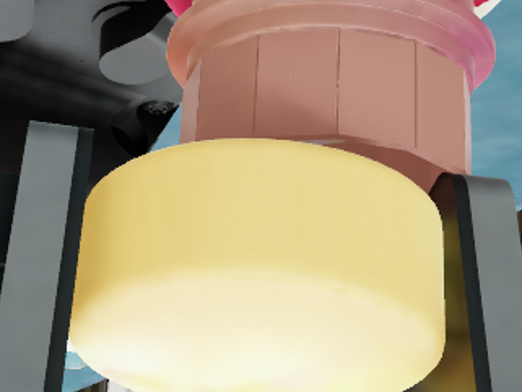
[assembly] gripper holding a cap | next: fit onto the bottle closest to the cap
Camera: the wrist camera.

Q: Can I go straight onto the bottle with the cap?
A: Not yet. Swing the cap's back end 7 deg further from the camera, pivoting on its leading end. Move the cap 6.3 mm to the right and 4.8 mm further from the camera. Then guide it straight on.
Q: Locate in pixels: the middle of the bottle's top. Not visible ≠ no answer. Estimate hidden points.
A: (323, 192)
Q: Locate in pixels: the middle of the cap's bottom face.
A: (265, 213)
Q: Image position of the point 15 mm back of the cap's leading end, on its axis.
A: (259, 345)
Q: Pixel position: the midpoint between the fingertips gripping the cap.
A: (256, 237)
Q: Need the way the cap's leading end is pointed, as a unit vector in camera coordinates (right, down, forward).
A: [0.04, -0.86, 0.51]
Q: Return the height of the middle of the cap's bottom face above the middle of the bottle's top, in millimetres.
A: 4.5 mm
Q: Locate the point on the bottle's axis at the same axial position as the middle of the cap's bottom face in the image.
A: (321, 231)
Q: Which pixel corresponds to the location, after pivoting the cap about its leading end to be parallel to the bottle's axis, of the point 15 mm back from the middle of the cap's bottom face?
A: (256, 350)
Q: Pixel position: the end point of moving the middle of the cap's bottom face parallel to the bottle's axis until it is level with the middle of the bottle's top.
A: (267, 174)
